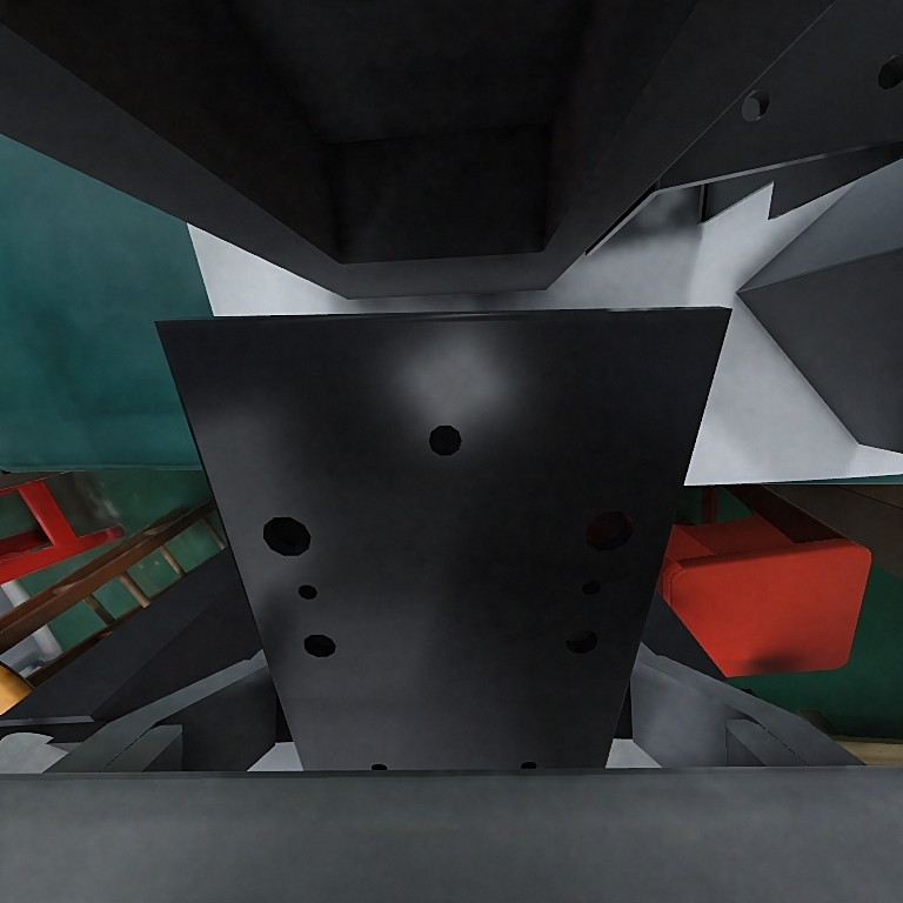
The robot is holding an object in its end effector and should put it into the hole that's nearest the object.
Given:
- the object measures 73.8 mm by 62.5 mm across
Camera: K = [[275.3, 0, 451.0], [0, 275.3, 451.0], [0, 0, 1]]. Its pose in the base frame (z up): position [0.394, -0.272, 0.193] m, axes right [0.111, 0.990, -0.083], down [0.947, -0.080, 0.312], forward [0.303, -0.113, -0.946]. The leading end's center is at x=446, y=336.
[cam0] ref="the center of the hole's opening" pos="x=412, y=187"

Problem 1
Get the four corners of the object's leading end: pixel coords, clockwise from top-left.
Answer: x=144, y=315, x=741, y=303, x=535, y=342, x=361, y=346
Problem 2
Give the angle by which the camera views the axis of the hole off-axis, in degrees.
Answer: 64.4
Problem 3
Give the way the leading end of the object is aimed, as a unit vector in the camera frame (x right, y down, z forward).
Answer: [-0.02, -0.95, -0.32]
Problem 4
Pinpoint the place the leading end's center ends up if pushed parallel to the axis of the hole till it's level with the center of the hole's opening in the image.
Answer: x=442, y=195
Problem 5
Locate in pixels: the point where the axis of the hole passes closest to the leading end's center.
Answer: x=420, y=336
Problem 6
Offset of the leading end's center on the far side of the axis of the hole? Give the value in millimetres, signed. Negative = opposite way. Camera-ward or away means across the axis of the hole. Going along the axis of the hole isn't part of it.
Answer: +2.4
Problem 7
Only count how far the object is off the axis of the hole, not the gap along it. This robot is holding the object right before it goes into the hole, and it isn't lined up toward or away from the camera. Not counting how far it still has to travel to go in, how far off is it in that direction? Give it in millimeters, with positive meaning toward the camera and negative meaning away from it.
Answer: -2.4 mm
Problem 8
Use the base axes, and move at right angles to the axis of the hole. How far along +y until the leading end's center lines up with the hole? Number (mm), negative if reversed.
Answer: -5.4
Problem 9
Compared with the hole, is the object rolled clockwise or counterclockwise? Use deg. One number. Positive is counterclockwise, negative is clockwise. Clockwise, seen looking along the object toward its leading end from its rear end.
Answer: -4.8
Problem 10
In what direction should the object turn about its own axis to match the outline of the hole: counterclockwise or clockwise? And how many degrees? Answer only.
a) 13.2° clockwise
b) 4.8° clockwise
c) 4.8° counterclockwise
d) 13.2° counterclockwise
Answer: c
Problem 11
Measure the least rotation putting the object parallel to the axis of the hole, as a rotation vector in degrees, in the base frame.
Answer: [0, 0, 0]
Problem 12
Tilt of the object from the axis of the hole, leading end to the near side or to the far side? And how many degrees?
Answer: 0.5° to the near side
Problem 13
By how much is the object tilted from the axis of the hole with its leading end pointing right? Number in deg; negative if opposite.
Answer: +0.4
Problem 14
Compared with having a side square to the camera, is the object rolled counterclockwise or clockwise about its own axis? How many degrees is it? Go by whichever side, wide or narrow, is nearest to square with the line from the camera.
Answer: 0.7° counterclockwise
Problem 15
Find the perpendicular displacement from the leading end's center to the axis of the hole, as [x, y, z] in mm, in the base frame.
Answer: [-0.5, -5.4, 3.2]
